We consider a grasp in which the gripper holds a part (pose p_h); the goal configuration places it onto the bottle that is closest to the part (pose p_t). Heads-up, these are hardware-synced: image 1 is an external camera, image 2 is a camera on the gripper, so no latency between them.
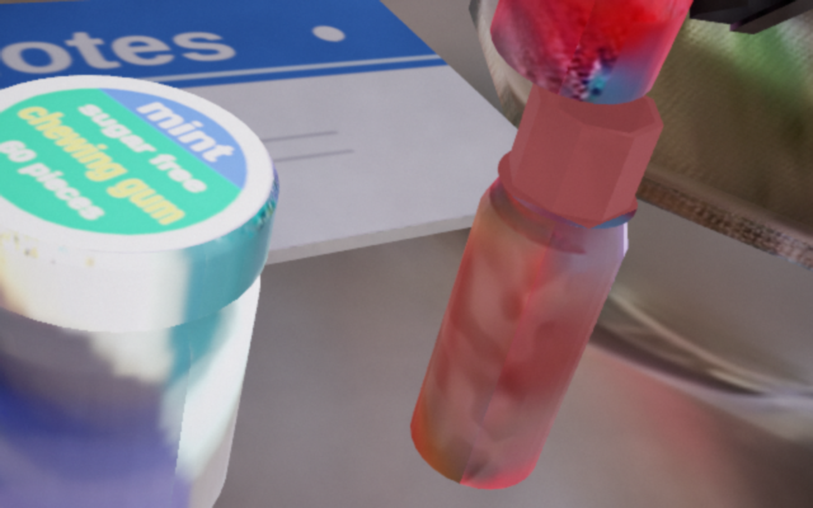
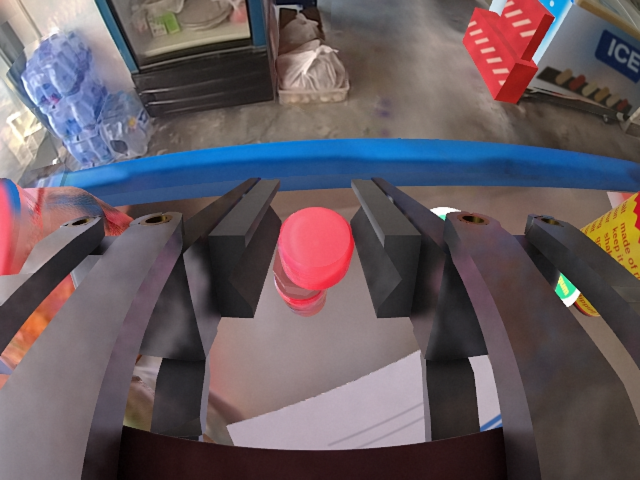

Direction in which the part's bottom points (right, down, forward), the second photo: [-0.01, 0.47, 0.88]
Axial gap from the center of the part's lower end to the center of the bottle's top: 8.5 mm
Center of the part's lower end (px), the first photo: [572, 52]
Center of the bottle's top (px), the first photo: [598, 100]
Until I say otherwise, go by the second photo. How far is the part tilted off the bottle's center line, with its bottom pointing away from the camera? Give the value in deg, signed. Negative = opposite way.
-7
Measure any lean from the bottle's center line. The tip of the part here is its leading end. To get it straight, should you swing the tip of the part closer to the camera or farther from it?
farther
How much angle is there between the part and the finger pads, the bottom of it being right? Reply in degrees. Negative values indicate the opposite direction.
0
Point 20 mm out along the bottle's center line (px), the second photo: [295, 248]
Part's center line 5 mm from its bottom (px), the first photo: [582, 27]
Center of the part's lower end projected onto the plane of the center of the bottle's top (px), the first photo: [557, 95]
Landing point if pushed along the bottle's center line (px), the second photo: [315, 263]
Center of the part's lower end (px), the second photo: [315, 257]
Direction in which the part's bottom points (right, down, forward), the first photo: [-0.23, 0.70, 0.68]
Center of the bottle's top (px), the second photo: [298, 263]
